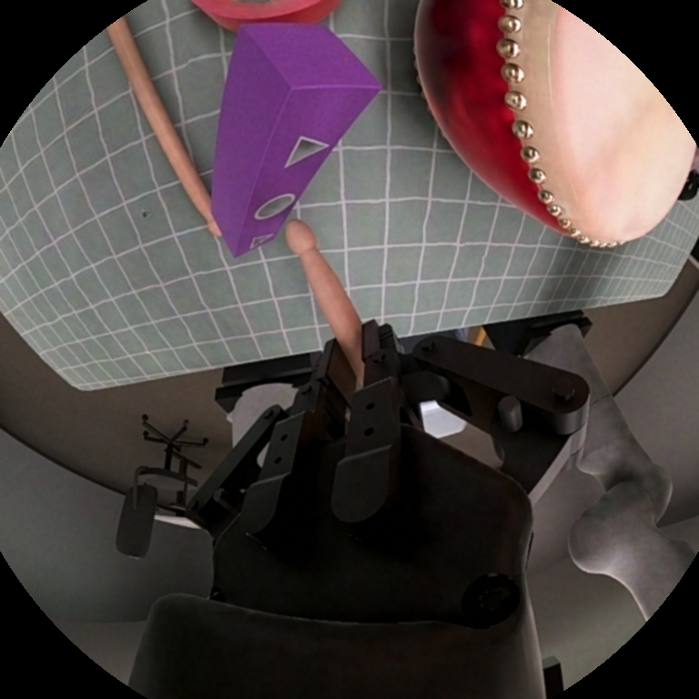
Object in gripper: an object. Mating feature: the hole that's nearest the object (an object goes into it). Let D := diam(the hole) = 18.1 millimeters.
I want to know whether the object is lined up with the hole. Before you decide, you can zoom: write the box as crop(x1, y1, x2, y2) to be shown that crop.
crop(260, 160, 390, 290)
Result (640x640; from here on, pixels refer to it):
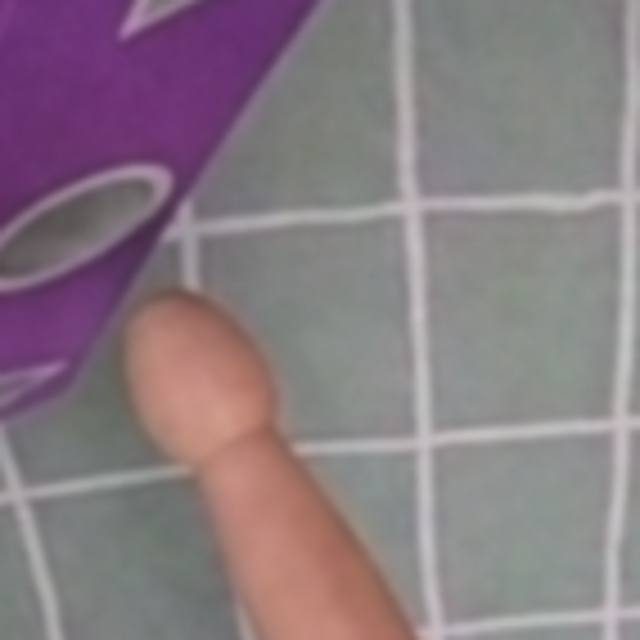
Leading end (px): [155, 299]
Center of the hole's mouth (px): [72, 229]
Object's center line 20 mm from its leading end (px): [240, 457]
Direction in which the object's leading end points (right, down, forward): [-0.46, -0.88, -0.14]
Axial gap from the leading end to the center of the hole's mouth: 8.6 mm
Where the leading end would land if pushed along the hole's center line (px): [118, 234]
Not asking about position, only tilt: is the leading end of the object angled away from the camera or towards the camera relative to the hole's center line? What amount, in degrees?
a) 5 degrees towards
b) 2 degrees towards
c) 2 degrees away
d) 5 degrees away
d
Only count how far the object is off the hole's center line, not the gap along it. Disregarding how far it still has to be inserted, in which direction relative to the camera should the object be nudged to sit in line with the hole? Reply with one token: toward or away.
toward
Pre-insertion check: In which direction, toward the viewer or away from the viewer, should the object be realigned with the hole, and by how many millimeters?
Toward the viewer, 8.5 mm
